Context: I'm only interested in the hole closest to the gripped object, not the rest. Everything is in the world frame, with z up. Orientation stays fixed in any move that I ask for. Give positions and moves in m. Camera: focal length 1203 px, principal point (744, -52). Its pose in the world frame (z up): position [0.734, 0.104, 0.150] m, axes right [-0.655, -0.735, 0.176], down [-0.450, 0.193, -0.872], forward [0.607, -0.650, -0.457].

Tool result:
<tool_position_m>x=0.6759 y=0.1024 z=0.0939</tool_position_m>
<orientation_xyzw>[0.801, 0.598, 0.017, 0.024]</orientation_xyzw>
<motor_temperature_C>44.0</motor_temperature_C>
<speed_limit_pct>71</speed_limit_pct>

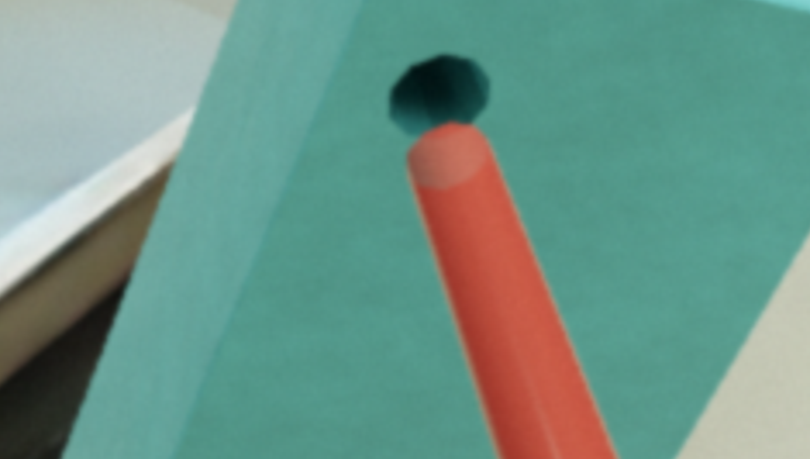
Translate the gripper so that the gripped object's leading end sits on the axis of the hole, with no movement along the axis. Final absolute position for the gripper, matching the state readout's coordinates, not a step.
x=0.6759 y=0.1023 z=0.0963
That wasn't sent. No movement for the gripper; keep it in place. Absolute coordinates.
x=0.6759 y=0.1024 z=0.0939
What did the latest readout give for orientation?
[0.801, 0.598, 0.017, 0.024]
